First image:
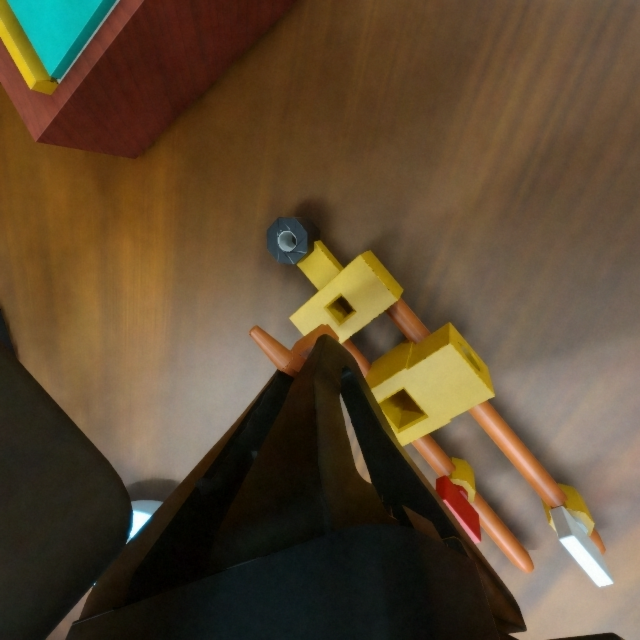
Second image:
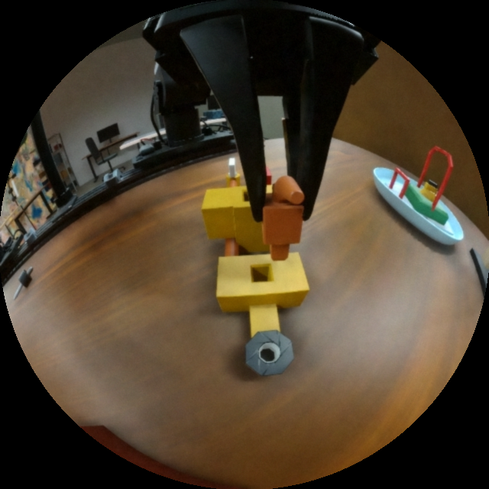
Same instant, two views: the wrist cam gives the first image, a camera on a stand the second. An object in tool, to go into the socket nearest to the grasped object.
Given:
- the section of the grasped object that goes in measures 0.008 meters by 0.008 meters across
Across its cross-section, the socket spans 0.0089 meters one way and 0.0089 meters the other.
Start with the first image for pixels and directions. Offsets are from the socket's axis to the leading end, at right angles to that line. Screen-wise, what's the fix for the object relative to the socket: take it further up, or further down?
Take it further up on the screen.
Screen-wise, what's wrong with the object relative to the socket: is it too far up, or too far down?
It's too far down on the screen.
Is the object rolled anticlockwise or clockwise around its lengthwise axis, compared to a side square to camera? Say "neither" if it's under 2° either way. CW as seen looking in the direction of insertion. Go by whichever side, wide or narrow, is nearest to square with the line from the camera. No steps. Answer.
clockwise
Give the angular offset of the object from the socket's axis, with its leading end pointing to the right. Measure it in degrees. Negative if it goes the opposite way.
-8
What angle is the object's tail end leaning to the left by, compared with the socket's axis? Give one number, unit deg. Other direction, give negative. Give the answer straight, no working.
-8
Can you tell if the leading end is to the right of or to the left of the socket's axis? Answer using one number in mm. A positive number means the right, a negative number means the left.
-3.2
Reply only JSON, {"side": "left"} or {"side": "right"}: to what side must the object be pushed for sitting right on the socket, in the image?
{"side": "right"}
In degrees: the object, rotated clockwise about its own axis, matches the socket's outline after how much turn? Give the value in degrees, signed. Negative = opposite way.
-4
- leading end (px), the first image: (327, 332)
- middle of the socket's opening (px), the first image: (339, 309)
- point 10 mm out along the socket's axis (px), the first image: (332, 316)
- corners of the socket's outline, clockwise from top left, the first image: (324, 307), (340, 294), (355, 311), (338, 324)
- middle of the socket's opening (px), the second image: (261, 272)
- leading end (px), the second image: (278, 257)
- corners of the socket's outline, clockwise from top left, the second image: (251, 265), (270, 264), (272, 280), (252, 281)
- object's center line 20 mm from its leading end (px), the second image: (280, 220)
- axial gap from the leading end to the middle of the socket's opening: 6.4 mm
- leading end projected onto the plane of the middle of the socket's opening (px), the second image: (276, 265)
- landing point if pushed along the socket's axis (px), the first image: (332, 328)
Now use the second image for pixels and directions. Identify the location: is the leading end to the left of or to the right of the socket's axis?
right
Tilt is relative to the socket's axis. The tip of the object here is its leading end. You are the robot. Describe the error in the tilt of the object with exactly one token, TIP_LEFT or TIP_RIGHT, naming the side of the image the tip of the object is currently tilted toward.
TIP_RIGHT
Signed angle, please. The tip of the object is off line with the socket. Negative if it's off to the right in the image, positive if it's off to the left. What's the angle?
-4°
